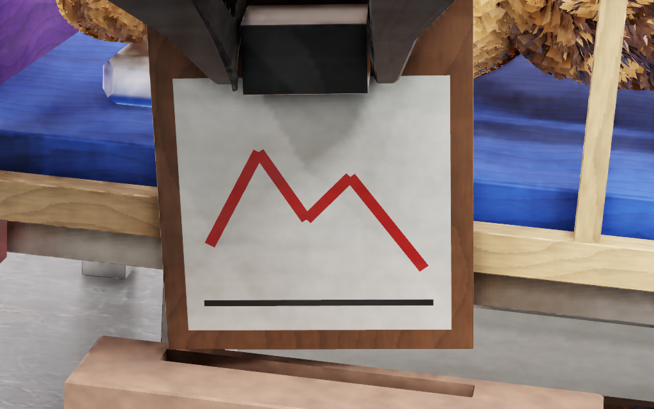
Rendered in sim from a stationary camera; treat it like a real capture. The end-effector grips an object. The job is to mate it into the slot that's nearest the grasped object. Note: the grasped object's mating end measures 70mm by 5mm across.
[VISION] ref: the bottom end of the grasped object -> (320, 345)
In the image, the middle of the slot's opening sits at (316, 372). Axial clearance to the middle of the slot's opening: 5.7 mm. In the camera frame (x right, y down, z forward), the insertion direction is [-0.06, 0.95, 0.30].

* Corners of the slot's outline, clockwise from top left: (166, 348), (474, 385), (472, 397), (159, 360)
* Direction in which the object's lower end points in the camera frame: [0.03, 0.93, 0.36]
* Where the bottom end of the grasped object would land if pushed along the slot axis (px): (319, 368)
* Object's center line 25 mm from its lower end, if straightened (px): (327, 242)
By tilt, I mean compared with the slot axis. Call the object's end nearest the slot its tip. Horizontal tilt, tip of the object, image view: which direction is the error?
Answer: Right
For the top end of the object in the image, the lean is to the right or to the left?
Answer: left
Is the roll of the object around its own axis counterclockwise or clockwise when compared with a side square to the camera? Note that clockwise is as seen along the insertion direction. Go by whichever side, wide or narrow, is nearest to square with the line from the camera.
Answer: Clockwise
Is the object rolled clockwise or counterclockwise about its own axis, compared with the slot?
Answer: Counterclockwise
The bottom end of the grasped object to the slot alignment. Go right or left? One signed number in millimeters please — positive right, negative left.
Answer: -1
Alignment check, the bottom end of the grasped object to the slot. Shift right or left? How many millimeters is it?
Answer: 1 mm left
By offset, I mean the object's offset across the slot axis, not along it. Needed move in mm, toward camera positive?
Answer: 3 mm
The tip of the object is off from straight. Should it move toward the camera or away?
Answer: toward
